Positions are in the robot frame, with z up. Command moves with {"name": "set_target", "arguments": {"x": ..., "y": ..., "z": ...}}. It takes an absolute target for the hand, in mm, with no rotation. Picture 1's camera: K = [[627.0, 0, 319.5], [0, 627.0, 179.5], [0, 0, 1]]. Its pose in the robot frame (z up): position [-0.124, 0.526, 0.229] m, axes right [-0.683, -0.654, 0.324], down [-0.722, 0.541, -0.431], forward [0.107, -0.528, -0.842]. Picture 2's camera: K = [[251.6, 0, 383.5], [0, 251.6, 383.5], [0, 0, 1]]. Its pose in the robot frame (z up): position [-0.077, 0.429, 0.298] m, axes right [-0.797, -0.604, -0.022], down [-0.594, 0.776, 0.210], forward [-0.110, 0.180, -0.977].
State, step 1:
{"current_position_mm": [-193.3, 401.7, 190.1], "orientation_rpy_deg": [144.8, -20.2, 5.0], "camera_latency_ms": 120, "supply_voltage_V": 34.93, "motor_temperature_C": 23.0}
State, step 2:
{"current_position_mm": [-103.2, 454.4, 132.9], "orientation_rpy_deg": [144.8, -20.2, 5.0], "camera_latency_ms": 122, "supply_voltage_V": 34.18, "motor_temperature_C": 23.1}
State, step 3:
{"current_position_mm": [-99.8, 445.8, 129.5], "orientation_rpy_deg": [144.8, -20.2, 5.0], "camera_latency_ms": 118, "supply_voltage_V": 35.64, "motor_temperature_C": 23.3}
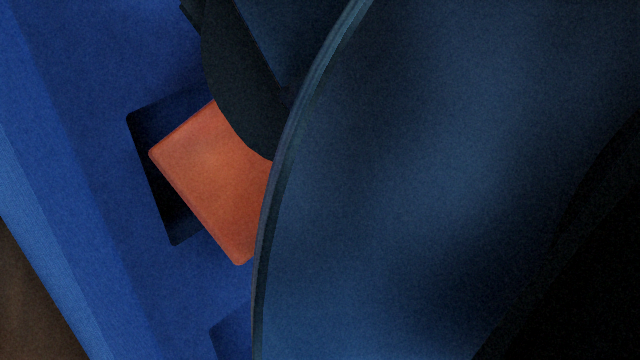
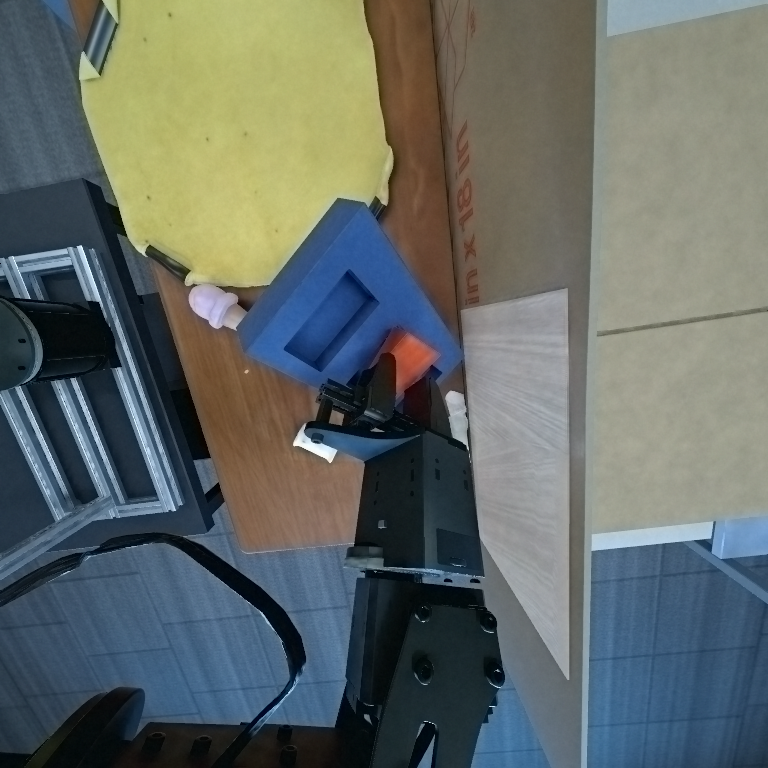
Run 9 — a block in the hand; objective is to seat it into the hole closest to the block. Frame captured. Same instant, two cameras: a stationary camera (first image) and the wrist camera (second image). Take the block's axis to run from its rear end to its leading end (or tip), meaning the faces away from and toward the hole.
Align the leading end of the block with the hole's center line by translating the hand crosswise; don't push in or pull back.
{"name": "set_target", "arguments": {"x": -99.6, "y": 446.0, "z": 129.7}}
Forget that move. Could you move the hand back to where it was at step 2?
{"name": "set_target", "arguments": {"x": -103.2, "y": 454.4, "z": 132.9}}
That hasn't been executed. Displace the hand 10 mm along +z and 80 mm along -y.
{"name": "set_target", "arguments": {"x": -99.8, "y": 365.8, "z": 139.5}}
